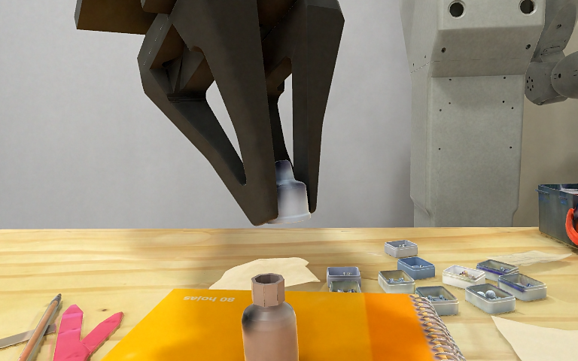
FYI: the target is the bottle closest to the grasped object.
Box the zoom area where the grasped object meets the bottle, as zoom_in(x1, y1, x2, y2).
zoom_in(180, 90, 400, 310)
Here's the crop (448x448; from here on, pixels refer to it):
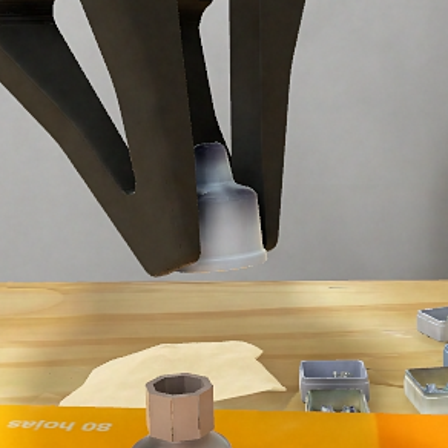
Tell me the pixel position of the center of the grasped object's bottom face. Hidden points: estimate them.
(220, 265)
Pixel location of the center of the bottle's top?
(179, 384)
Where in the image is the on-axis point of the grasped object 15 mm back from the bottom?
(211, 182)
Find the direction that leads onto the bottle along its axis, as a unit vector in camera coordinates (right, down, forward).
[0.03, 0.99, 0.13]
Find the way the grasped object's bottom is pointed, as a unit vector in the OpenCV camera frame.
[0.11, 0.99, 0.03]
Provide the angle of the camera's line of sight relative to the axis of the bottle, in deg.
69.1
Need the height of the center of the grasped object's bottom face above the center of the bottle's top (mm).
23.0
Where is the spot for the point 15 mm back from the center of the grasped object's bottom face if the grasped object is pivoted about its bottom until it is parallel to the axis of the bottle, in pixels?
(218, 182)
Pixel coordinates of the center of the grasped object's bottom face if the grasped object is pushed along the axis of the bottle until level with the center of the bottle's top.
(223, 388)
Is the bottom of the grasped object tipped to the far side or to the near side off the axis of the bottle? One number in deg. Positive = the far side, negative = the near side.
-5.9
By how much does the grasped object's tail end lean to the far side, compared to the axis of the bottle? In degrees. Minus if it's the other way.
5.9
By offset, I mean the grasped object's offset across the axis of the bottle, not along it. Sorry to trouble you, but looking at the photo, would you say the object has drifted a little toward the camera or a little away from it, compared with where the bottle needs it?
toward
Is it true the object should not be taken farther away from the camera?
No
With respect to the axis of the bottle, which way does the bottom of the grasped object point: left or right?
right
